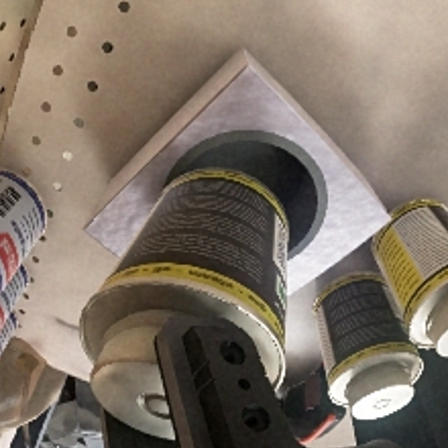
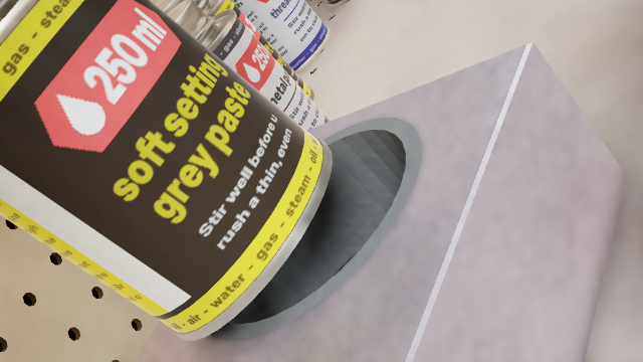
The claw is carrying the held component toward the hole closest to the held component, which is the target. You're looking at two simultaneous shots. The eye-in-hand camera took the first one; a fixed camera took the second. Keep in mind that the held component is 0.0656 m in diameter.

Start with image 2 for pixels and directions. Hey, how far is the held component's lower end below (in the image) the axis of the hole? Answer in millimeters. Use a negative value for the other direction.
+13

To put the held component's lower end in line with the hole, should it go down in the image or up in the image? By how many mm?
up, 13 mm

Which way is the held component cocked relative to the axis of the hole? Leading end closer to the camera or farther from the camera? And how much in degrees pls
closer, 5 deg

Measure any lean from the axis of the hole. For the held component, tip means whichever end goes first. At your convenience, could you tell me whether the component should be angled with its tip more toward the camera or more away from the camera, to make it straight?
Away

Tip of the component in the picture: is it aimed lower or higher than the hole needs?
higher

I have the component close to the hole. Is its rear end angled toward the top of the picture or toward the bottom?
Bottom
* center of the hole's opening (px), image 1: (245, 209)
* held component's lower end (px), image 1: (219, 231)
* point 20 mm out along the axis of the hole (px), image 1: (246, 233)
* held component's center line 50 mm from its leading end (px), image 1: (197, 301)
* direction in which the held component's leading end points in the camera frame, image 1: [0.23, -0.31, 0.92]
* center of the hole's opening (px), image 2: (303, 220)
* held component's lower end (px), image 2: (251, 236)
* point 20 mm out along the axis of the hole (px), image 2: (257, 173)
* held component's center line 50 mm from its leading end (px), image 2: (100, 124)
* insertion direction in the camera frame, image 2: [0.63, 0.67, 0.40]
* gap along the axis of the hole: 9 mm
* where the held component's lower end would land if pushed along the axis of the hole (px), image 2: (274, 258)
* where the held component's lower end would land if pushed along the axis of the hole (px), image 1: (219, 220)
